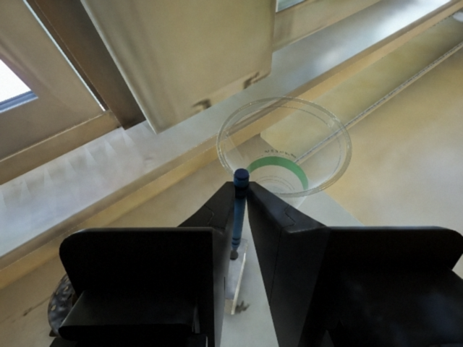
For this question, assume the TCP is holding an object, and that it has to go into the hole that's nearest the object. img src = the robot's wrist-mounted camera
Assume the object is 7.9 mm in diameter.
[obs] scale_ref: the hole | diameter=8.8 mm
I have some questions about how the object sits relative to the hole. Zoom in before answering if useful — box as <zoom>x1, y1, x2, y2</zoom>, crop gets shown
<zoom>190, 190, 290, 290</zoom>
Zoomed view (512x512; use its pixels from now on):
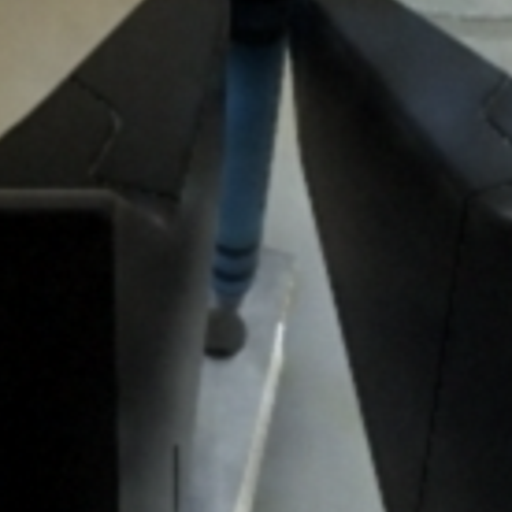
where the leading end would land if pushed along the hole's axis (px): (224, 329)
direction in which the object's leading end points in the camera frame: [-0.03, 0.71, 0.70]
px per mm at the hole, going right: 6.3
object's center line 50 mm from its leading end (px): (245, 120)
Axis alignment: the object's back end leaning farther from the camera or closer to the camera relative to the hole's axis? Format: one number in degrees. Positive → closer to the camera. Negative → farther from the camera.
5
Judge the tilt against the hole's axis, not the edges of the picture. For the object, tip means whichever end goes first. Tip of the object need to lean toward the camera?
Yes
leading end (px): (227, 305)
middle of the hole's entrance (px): (219, 332)
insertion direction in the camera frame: [-0.06, 0.76, 0.65]
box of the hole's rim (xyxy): [192, 306, 247, 359]
